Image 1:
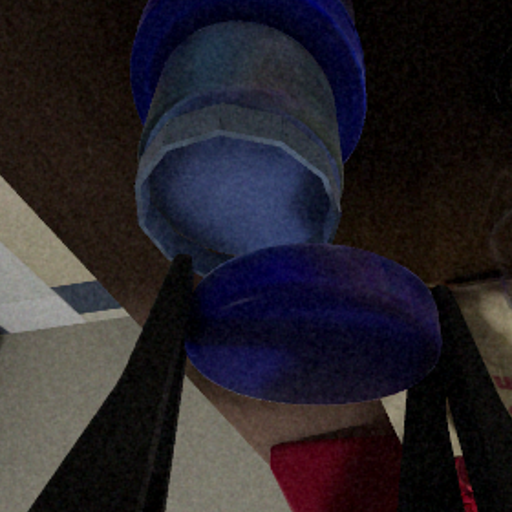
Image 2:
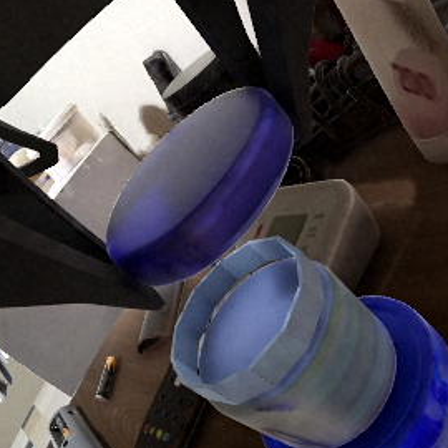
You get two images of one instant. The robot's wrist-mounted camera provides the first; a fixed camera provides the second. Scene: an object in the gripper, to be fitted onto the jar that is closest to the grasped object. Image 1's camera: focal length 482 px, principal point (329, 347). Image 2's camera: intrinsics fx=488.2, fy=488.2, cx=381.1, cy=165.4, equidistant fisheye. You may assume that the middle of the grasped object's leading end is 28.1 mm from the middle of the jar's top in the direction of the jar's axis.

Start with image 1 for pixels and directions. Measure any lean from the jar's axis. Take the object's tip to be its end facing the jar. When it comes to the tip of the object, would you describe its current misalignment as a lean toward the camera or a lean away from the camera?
Toward
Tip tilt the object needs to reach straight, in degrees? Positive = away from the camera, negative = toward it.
+4°
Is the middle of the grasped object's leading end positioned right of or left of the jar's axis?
Right
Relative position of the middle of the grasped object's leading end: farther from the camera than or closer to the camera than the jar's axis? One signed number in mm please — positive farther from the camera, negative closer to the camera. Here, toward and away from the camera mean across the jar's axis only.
3
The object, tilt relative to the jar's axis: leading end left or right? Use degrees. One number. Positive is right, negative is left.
1
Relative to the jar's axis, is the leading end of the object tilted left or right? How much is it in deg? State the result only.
Right, 1°
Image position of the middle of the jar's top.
(240, 221)
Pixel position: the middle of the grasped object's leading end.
(312, 316)
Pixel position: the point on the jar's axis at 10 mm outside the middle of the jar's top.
(238, 249)
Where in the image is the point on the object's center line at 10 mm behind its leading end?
(312, 352)
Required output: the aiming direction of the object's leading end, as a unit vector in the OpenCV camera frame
[-0.02, -0.88, 0.47]
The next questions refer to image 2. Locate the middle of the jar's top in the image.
(231, 307)
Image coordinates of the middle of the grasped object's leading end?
(209, 197)
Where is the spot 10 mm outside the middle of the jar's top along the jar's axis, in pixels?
(207, 288)
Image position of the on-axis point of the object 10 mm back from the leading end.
(184, 173)
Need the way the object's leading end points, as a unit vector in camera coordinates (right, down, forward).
[0.48, 0.66, 0.58]
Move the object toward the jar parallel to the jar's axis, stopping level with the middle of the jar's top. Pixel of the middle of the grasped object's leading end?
(274, 259)
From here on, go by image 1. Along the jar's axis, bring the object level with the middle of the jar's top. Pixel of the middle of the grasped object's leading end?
(310, 233)
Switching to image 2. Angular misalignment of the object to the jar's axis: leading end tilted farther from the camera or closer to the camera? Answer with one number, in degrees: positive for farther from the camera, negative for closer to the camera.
4
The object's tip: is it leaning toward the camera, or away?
away
